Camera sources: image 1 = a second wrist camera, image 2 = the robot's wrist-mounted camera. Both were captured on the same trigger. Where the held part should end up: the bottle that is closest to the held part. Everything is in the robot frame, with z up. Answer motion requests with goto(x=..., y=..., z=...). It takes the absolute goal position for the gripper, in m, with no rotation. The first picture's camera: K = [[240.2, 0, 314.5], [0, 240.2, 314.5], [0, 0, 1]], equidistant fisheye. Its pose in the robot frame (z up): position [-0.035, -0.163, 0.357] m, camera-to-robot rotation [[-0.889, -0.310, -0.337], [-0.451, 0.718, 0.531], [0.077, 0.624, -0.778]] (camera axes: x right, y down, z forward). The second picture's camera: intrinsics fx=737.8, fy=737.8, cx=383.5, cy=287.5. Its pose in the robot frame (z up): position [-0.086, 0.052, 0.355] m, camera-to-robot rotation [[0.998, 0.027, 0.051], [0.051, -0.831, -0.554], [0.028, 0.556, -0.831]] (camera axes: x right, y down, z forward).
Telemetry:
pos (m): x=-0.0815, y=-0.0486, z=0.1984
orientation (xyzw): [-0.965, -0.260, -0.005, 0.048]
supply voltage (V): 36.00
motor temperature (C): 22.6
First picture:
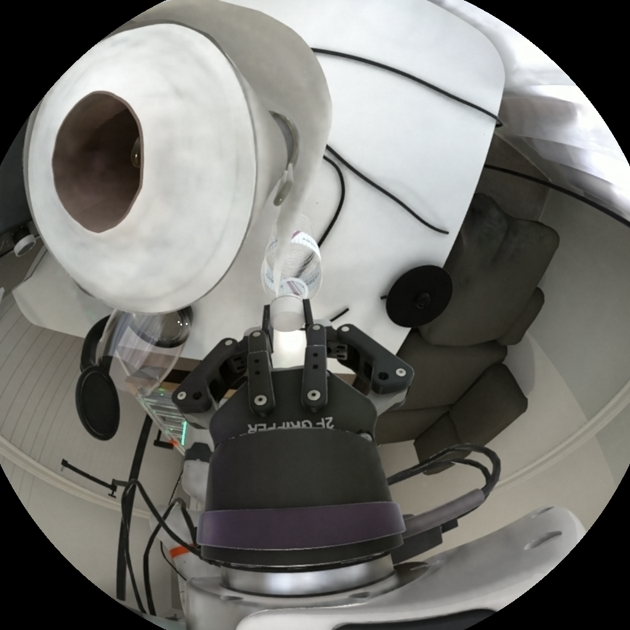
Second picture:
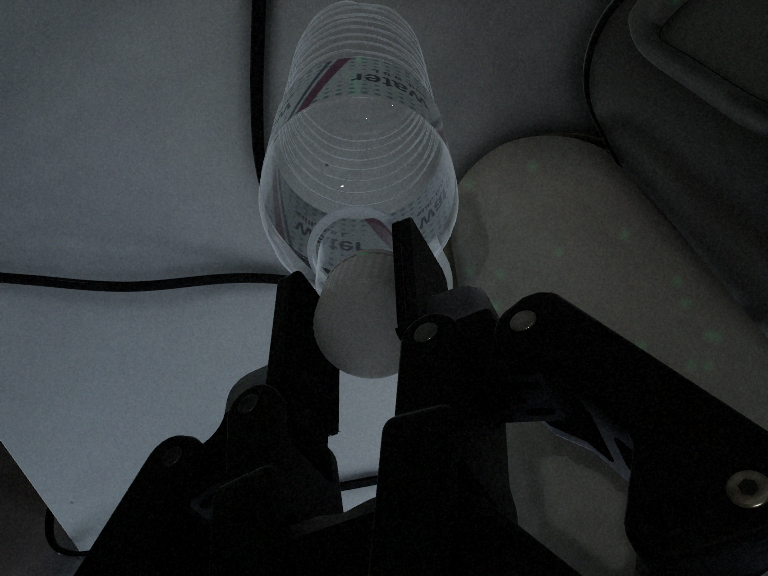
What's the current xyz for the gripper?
x=-0.0815, y=-0.0486, z=0.1984

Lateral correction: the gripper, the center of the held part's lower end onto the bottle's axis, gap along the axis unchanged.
goto(x=-0.0863, y=-0.0487, z=0.1984)

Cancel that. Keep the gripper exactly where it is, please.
goto(x=-0.0815, y=-0.0486, z=0.1984)
